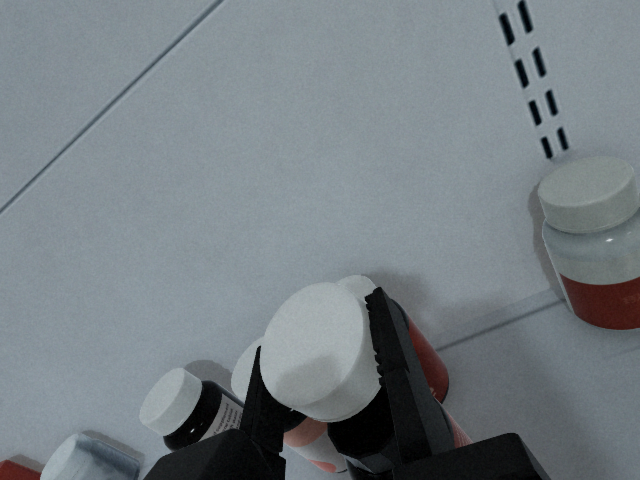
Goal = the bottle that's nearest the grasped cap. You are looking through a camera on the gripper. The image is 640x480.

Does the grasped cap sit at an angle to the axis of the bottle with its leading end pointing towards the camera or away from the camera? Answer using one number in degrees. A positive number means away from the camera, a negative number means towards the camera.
10
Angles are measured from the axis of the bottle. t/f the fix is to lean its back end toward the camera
false
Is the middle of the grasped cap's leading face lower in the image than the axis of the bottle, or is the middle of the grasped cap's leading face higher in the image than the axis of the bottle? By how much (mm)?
8.1 mm higher
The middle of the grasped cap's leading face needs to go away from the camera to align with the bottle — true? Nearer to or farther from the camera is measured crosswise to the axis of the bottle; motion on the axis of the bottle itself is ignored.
Yes
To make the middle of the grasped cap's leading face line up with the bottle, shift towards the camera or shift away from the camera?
Away
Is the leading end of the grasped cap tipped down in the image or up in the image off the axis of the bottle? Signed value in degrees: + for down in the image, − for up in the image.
-8
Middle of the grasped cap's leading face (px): (335, 355)
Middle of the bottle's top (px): (363, 409)
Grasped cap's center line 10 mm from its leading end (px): (321, 346)
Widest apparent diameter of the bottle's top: 93 px
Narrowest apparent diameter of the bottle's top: 72 px
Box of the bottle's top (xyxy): [327, 368, 403, 458]
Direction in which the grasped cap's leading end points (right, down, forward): [0.56, 0.55, 0.62]
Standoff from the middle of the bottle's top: 42.7 mm
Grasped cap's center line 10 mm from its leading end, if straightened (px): (320, 341)
